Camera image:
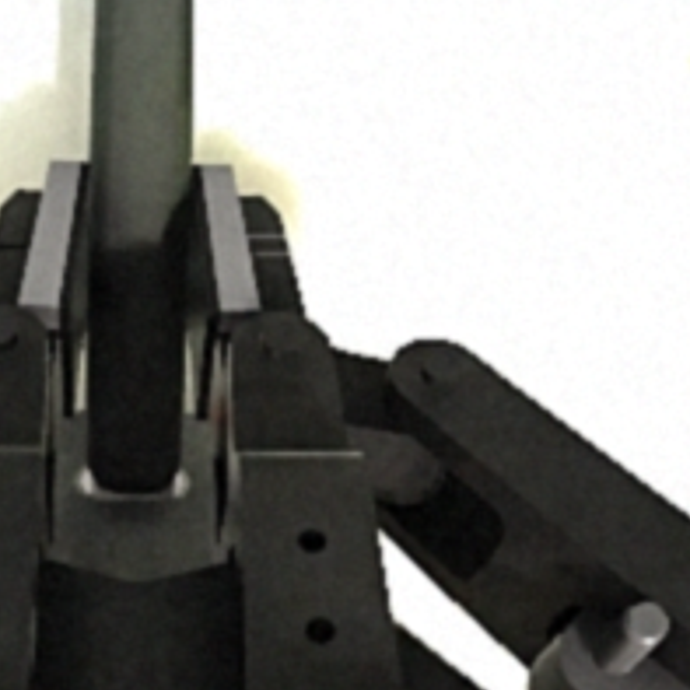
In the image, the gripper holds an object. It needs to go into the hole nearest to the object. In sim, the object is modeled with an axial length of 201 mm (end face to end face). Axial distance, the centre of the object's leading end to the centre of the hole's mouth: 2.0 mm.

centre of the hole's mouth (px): [132, 481]
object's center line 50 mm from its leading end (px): [138, 231]
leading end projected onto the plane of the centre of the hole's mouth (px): [132, 493]
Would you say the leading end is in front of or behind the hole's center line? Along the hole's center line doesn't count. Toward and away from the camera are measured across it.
in front
